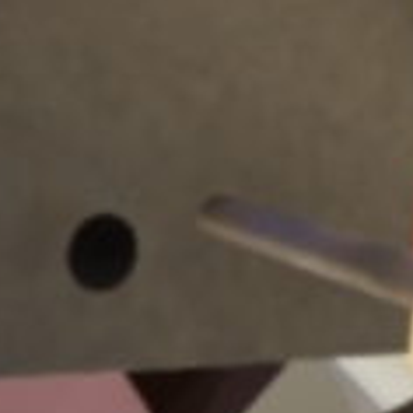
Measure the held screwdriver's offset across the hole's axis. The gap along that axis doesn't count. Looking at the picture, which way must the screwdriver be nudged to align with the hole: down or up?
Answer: Down
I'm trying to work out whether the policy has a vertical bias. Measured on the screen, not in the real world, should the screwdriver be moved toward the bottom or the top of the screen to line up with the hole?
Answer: Bottom
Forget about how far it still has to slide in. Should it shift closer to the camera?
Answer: Yes
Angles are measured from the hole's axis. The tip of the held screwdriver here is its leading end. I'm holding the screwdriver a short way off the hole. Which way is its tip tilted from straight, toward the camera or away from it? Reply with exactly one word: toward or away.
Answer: away
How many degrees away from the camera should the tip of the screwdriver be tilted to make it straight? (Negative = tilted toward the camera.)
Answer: -13.1°
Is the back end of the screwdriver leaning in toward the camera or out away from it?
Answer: toward
